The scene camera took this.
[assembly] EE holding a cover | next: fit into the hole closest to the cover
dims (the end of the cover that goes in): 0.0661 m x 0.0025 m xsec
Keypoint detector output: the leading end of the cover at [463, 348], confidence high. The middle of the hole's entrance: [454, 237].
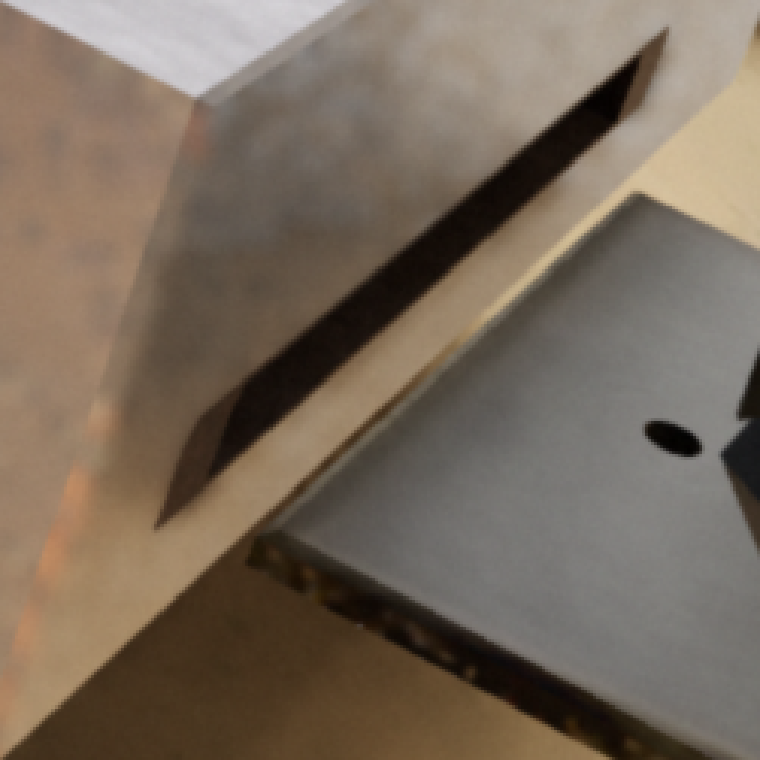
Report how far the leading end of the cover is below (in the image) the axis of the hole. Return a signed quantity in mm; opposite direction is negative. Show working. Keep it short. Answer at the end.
Leading end at [463, 348], hole at [454, 237]
Gap along the axis ≈ 3.8 mm
Pushed straight in, it lands at [411, 321]
Its miss has a component of 95.0 px toward the bottom of the picture
Scale that way ≈ 15.7 px/mm
Offset = 95.0 / 15.7 = 6.1 mm
Final answer: +6.1

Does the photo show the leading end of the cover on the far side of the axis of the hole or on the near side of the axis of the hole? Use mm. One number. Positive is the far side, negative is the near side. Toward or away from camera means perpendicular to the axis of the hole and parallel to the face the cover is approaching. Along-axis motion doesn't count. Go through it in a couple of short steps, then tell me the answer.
Leading end at [463, 348], hole at [454, 237]
Gap along the axis ≈ 3.8 mm
Pushed straight in, it lands at [411, 321]
Its miss has a component of 0.7 px to the near side
Scale that way ≈ 3.28 px/mm
Offset = 0.7 / 3.28 = 0.2 mm
Final answer: -0.2

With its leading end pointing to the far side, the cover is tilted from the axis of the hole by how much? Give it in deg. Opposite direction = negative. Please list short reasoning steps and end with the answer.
Leading end at [463, 348]
10 mm back along its center line: [602, 419]
If it were straight, that would be at [602, 419]
The difference has a component of 0.1 px to the near side
At about 2.38 px/mm, that's 0.1 / 2.38 = 0.0 mm
Its back end leans asin(0.0 / 10) = 0° that way
Final answer: 0

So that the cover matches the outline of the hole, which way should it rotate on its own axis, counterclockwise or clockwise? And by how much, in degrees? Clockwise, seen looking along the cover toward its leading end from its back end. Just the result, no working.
Counterclockwise, 1 deg

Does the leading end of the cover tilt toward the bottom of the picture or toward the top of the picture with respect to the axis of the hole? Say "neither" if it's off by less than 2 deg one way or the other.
neither

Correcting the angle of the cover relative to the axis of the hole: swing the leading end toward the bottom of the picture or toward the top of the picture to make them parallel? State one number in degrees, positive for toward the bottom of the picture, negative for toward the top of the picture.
0

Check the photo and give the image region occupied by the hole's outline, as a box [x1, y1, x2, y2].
[206, 50, 644, 481]

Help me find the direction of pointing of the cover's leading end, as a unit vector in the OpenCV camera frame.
[-0.87, -0.44, 0.23]

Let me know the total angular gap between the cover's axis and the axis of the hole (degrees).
0 deg
